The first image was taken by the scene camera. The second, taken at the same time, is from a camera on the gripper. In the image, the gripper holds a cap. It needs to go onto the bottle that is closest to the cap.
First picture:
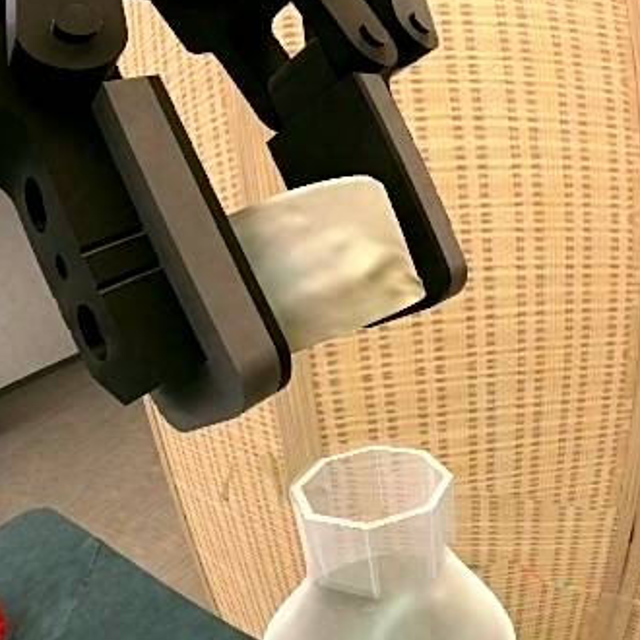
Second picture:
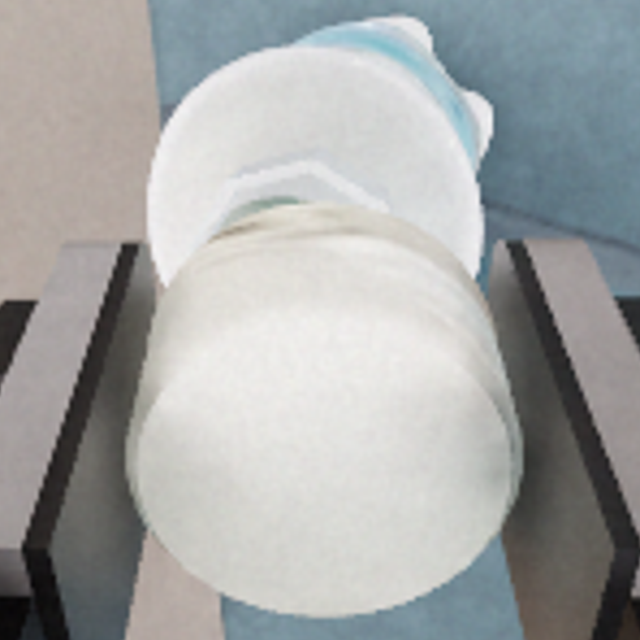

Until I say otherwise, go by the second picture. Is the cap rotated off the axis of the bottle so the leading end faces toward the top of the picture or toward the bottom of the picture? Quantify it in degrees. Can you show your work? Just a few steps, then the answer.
Leading end at [321, 363]
10 mm back along its center line: [322, 428]
If it were straight, that would be at [313, 403]
The difference has a component of 26.0 px toward the bottom of the picture
At about 11.35 px/mm, that's 26.0 / 11.35 = 2.3 mm
Its tail end leans asin(2.3 / 10) = 13° that way, so its leading end points toward the top of the picture
Answer: up, 13 degrees
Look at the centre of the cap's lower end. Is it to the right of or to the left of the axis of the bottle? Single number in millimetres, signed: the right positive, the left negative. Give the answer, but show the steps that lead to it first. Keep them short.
Leading end at [321, 363], bottle at [295, 272]
Gap along the axis ≈ 25.7 mm
Pushed straight on, it lands at [335, 292]
Its miss has a component of 40.9 px to the right
Scale that way ≈ 8.51 px/mm
Offset = 40.9 / 8.51 = 4.8 mm
Answer: 4.8
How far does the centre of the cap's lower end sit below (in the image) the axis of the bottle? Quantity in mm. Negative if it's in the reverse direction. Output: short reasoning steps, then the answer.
Leading end at [321, 363], bottle at [295, 272]
Gap along the axis ≈ 25.7 mm
Pushed straight on, it lands at [335, 292]
Its miss has a component of 18.8 px toward the bottom of the picture
Scale that way ≈ 8.34 px/mm
Offset = 18.8 / 8.34 = 2.3 mm
Answer: 2.3
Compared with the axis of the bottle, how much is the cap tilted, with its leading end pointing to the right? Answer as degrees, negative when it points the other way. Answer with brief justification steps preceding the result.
Leading end at [321, 363]
10 mm back along its center line: [322, 428]
If it were straight, that would be at [313, 403]
The difference has a component of 8.8 px to the right
At about 12.12 px/mm, that's 8.8 / 12.12 = 0.7 mm
Its tail end leans asin(0.7 / 10) = 4° that way, so its leading end points to the left
Answer: -4
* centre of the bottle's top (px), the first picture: [371, 481]
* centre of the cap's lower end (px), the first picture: [315, 331]
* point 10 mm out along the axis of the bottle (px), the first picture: [363, 424]
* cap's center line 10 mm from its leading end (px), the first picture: [289, 263]
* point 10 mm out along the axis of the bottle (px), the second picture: [286, 294]
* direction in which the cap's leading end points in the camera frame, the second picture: [0.03, -0.51, 0.86]
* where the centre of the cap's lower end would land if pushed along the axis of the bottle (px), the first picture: [340, 491]
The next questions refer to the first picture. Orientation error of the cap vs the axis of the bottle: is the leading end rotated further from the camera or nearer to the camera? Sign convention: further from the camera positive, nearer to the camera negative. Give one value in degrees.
-6
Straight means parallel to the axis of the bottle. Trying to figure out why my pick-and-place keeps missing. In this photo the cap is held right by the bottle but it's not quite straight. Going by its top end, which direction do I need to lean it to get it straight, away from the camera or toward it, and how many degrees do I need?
Toward the camera, 6°
